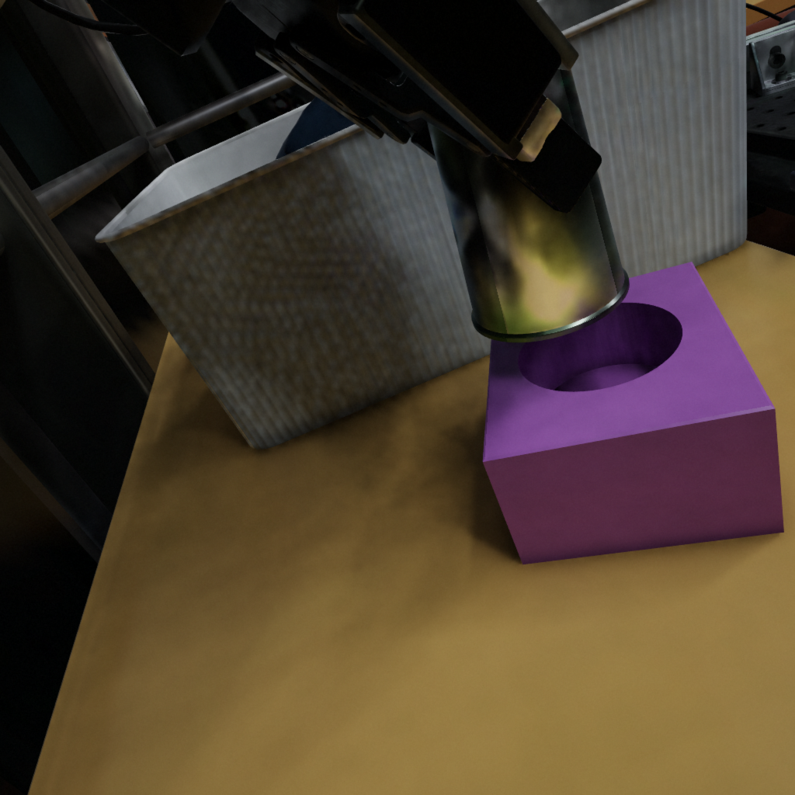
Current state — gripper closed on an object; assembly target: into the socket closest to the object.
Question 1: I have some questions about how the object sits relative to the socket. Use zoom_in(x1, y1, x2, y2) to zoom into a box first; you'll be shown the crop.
zoom_in(370, 60, 790, 480)
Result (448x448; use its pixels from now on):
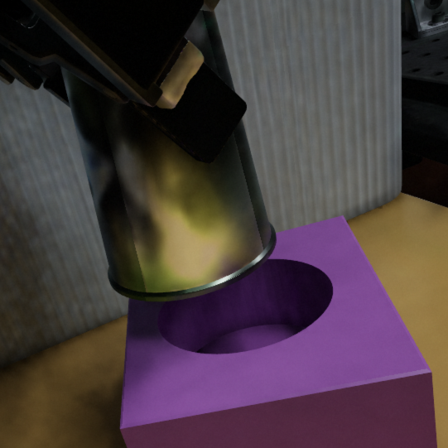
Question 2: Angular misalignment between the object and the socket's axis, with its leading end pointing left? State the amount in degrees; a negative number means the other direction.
1.0
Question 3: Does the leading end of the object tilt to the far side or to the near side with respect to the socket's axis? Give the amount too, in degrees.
0.8 degrees to the far side
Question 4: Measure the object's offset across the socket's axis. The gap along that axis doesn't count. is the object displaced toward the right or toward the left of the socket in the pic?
toward the left
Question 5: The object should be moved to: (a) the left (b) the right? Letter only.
b
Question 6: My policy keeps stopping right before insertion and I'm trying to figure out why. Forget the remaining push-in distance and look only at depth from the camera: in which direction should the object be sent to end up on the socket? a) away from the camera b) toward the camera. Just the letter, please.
b
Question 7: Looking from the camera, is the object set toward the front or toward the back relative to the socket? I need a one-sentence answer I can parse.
It is set toward the back.
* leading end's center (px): (189, 255)
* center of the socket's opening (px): (240, 302)
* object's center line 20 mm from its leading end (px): (177, 210)
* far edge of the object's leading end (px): (182, 221)
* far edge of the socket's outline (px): (229, 265)
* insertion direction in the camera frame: [0.36, 0.79, 0.50]
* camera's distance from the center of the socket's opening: 27.9 cm
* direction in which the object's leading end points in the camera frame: [0.34, 0.79, 0.51]
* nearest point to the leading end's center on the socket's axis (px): (229, 256)
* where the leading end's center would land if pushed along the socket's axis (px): (201, 300)
